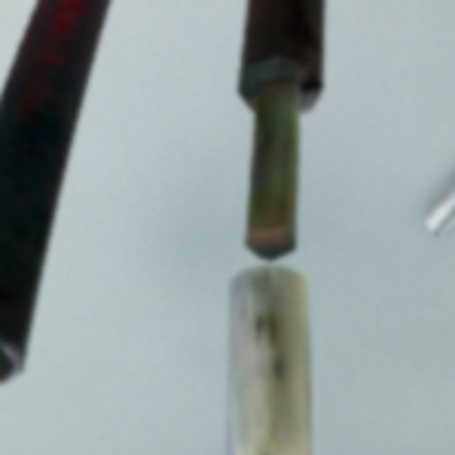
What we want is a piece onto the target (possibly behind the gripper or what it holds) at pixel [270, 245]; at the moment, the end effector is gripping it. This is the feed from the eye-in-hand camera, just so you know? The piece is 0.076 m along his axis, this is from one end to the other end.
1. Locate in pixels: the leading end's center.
[269, 287]
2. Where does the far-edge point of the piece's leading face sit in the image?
[268, 306]
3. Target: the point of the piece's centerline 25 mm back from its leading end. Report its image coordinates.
[269, 435]
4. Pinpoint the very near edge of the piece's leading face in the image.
[269, 265]
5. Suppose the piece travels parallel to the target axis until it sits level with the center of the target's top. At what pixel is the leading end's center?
[269, 256]
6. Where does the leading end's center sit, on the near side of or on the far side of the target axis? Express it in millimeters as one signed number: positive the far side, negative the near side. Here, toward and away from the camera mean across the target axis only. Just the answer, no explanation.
2.7
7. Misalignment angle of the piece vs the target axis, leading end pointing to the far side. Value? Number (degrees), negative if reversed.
-6
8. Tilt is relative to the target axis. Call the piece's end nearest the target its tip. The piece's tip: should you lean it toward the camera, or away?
away
